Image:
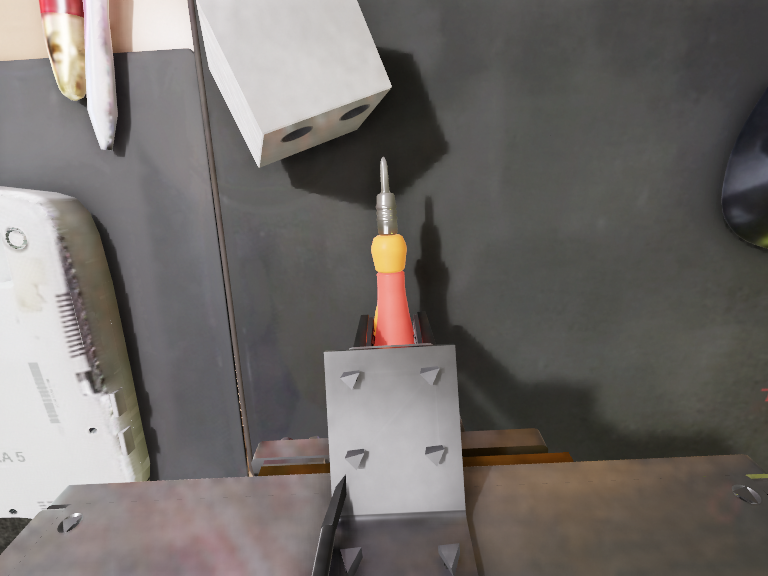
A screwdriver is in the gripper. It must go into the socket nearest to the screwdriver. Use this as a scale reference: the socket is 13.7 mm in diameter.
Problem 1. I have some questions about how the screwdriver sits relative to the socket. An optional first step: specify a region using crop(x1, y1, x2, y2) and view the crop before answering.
crop(290, 60, 520, 290)
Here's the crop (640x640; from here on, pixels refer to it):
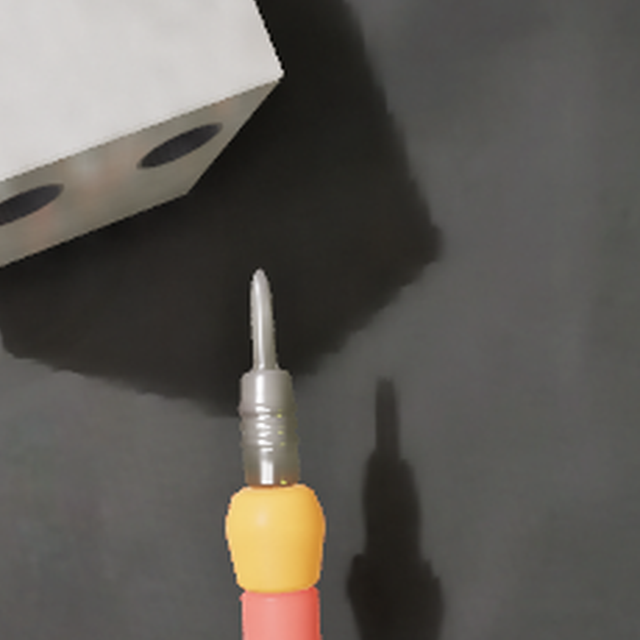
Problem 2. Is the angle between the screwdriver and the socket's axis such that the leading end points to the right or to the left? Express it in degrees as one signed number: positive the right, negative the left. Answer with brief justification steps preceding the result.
Leading end at x=259, y=269
50 mm back along its center line: x=278, y=574
If it were straight, that would be at x=378, y=549
The difference has a component of 101.8 px to the left
At about 5.85 px/mm, that's 101.8 / 5.85 = 17.4 mm
Its rear end leans asin(17.4 / 50) = 20° that way, so its leading end points to the right
So: 20
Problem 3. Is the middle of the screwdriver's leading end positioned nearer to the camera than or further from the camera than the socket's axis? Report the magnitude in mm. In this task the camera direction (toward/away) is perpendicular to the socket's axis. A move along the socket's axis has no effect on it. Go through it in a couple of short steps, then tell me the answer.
Leading end at x=259, y=269, socket at x=179, y=146
Gap along the axis ≈ 22.1 mm
Pushed straight in, it lands at x=201, y=135
Its miss has a component of 0.2 px nearer to the camera
Scale that way ≈ 1.48 px/mm
Offset = 0.2 / 1.48 = 0.1 mm
So: nearer, 0.1 mm
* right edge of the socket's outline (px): x=219, y=127
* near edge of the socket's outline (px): x=175, y=137
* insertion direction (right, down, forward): [-0.41, -0.89, -0.20]
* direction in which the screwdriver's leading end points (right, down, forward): [-0.07, -0.98, -0.21]
